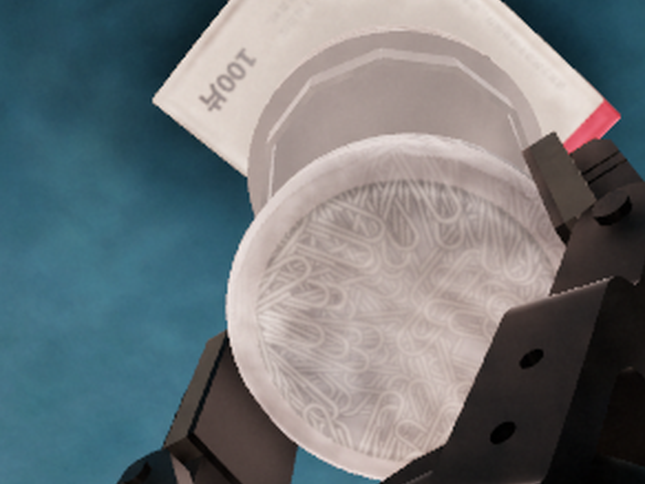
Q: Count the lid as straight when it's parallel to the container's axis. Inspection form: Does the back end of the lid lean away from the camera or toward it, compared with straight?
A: The back end leans 9° toward the camera.
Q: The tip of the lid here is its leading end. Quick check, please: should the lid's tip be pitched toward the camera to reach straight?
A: Yes
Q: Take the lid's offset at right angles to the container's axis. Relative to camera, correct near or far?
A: Near
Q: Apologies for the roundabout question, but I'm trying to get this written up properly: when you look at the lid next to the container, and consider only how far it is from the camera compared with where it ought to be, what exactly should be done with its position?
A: Move it closer to the camera
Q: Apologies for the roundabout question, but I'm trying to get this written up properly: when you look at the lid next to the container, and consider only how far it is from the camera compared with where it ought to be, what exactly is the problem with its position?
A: It's too far from the camera
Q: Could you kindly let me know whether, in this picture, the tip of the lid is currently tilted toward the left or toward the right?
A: The tip is tilted toward the right.
